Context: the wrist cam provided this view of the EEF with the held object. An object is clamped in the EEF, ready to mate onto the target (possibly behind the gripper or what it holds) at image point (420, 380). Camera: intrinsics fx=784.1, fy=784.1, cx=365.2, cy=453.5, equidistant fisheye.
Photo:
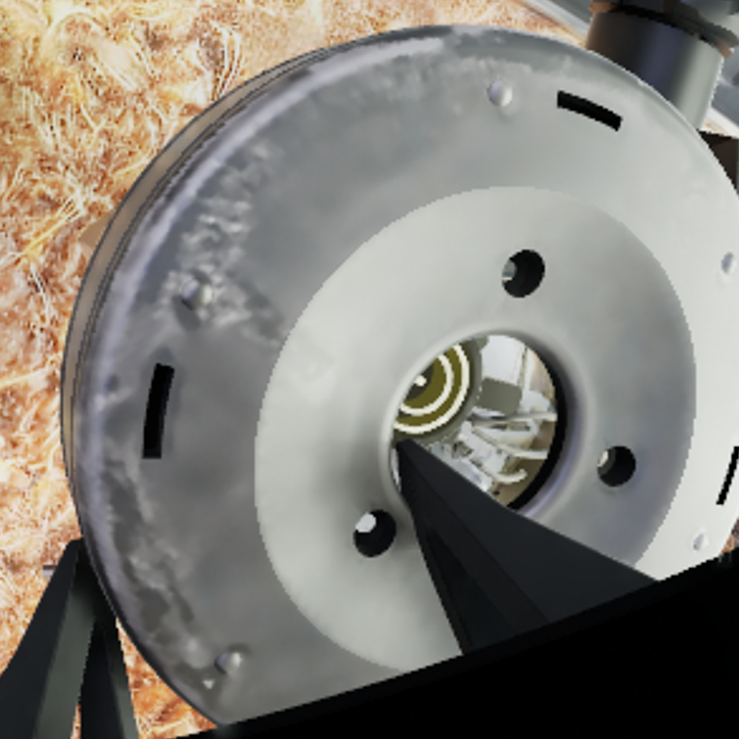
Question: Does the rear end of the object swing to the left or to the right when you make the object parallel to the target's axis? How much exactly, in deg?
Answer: left, 0.4 degrees
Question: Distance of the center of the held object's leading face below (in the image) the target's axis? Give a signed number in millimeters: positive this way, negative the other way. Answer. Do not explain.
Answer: 0.2
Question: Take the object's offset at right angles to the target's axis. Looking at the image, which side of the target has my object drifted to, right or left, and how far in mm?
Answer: Left, 5.2 mm
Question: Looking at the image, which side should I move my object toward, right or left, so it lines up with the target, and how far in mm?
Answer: Right, 5.2 mm
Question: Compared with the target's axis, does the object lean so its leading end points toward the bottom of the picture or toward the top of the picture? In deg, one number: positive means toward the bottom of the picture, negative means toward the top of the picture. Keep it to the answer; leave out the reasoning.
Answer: 1.1
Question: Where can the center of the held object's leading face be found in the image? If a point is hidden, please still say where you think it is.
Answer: [435, 406]
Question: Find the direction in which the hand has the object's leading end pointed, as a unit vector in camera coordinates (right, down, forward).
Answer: [-0.37, -0.32, 0.88]
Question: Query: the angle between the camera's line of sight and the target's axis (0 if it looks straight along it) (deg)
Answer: 29.4 degrees
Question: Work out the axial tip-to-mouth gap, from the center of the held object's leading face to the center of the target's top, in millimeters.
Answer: 18.9 mm
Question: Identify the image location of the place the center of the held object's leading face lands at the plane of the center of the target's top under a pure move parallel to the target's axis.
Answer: [400, 383]
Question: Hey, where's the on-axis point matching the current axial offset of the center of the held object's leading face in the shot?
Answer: [457, 403]
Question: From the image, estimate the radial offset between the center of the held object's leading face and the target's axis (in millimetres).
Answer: 5.2 mm
